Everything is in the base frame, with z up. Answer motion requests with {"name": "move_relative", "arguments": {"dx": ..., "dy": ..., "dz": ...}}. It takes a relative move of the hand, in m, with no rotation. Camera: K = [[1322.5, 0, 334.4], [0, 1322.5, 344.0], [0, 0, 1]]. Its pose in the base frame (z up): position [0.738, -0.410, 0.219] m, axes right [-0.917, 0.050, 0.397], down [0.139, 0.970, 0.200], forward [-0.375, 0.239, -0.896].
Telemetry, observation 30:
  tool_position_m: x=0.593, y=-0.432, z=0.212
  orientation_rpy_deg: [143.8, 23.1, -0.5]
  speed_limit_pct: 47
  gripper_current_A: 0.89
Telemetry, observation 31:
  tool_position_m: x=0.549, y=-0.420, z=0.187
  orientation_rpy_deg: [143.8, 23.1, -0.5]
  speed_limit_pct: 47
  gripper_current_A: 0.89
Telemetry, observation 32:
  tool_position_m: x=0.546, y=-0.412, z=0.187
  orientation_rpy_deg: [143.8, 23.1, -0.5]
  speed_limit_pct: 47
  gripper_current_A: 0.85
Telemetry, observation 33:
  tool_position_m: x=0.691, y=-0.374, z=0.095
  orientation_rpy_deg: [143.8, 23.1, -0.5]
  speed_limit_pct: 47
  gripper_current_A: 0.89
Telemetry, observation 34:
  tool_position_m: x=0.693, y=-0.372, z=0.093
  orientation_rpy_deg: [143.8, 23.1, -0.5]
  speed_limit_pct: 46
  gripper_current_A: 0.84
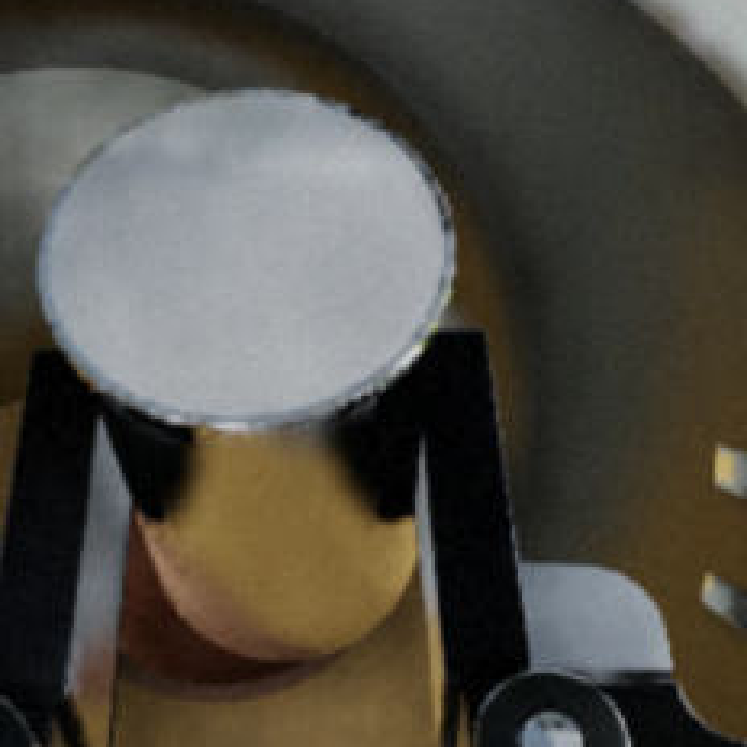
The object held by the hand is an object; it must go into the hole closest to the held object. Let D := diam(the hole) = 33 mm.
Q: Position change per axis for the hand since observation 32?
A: x=0.147, y=0.040, z=-0.094
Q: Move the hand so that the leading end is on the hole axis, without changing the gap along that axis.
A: {"name": "move_relative", "arguments": {"dx": 0.007, "dy": 0.000, "dz": -0.002}}
